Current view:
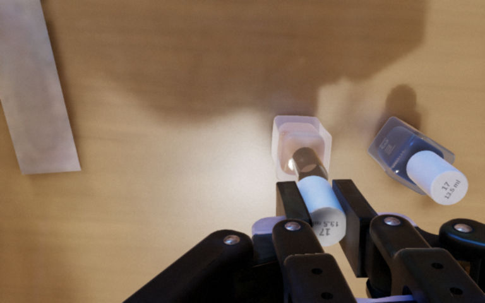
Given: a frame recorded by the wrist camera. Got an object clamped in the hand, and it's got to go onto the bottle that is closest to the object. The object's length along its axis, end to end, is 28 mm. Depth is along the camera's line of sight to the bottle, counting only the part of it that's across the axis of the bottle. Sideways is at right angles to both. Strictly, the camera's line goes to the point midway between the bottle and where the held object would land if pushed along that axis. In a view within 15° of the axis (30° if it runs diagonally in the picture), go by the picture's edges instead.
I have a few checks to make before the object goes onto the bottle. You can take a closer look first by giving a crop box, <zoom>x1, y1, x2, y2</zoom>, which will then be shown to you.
<zoom>250, 150, 350, 250</zoom>
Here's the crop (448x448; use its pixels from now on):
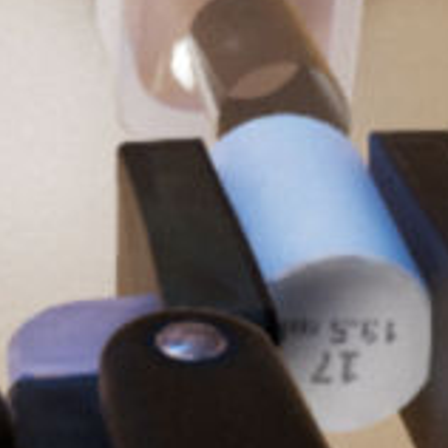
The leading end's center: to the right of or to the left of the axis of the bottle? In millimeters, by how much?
Left, 3.0 mm
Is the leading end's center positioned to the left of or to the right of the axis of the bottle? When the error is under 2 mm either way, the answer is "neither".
Left
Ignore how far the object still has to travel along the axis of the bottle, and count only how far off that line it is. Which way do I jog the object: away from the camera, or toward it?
toward
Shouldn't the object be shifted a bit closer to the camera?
Yes
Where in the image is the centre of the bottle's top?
(283, 125)
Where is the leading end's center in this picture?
(280, 199)
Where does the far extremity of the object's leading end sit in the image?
(313, 275)
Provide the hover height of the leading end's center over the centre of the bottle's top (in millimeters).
9.0 mm
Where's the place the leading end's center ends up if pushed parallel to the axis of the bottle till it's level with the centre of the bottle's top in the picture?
(265, 163)
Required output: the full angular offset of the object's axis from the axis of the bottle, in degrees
1 degree
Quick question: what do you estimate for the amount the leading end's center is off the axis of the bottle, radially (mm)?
4.2 mm
